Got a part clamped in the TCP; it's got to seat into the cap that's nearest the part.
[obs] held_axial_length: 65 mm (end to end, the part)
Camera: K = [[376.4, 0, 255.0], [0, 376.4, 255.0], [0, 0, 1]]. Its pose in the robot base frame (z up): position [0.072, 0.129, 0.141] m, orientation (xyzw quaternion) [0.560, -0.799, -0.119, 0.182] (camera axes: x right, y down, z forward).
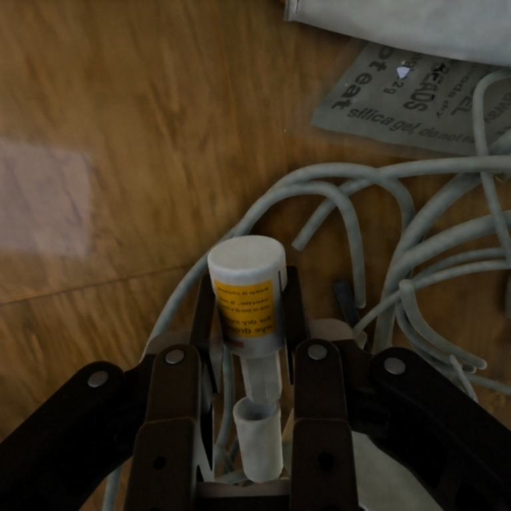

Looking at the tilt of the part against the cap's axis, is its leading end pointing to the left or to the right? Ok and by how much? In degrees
right, 1°
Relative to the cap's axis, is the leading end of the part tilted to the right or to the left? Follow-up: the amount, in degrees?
right, 1°
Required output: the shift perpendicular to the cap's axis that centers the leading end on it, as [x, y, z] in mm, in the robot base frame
[0.8, 3.8, -0.6]
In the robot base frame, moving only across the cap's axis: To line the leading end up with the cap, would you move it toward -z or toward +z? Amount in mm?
-z, 1 mm
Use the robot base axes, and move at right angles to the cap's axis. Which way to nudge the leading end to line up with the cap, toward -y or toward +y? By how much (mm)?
+y, 4 mm
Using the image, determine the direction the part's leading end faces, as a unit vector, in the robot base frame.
[-0.98, 0.20, -0.07]
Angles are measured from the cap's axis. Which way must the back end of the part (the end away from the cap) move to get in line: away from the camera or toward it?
Away from the camera
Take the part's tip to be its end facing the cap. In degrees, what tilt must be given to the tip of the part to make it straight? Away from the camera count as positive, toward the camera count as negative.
-15°
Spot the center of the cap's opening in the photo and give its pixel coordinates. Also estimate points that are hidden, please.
(256, 407)
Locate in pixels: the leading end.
(264, 390)
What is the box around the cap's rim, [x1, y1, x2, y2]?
[237, 395, 276, 420]
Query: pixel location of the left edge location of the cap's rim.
(236, 409)
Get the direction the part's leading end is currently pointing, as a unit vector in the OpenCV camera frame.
[0.10, 0.87, 0.47]
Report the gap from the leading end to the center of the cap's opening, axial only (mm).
7 mm
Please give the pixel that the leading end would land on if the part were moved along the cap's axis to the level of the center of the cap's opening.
(265, 406)
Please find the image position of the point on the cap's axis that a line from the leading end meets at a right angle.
(254, 391)
